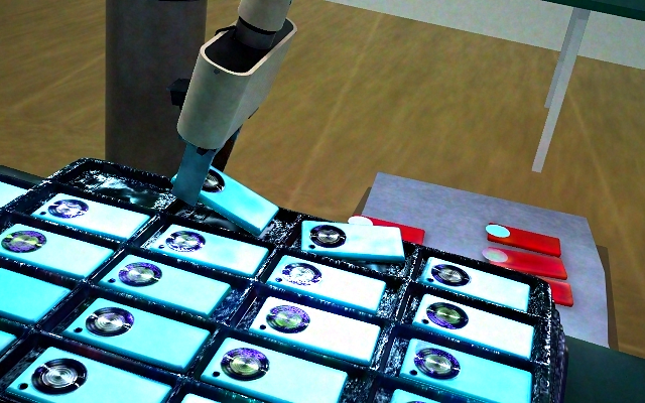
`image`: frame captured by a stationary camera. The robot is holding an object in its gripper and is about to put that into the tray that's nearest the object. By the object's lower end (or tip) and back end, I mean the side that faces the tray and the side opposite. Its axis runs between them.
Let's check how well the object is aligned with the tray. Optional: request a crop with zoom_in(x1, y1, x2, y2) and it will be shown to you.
zoom_in(100, 60, 360, 320)
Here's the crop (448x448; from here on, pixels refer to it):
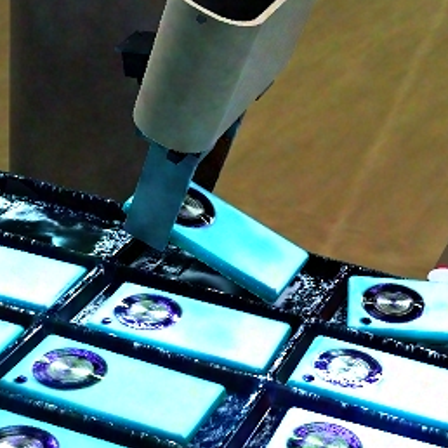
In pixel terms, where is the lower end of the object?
(216, 236)
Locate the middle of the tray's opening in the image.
(230, 262)
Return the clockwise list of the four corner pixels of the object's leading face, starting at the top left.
(119, 211), (163, 171), (308, 261), (272, 306)
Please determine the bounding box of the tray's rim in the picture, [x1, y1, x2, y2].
[111, 215, 345, 315]
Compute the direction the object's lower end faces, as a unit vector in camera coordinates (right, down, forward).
[-0.41, 0.71, 0.57]
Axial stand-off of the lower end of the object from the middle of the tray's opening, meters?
0.0201 m
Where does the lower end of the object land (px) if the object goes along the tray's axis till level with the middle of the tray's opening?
(213, 265)
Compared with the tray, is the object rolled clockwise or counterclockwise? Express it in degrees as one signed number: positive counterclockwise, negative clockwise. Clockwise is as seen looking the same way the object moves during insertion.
-1
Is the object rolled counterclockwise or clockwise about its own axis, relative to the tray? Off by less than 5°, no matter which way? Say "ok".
ok
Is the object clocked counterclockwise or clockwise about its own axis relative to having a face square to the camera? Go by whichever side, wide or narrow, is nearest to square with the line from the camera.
Clockwise
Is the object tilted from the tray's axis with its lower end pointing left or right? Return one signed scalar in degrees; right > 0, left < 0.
-16
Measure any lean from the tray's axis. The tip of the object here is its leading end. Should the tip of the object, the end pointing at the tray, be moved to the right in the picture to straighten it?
Yes
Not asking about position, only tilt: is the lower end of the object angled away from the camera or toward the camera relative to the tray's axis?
Away
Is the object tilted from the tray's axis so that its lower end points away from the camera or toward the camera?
Away
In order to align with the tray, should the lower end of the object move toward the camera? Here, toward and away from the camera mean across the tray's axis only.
No
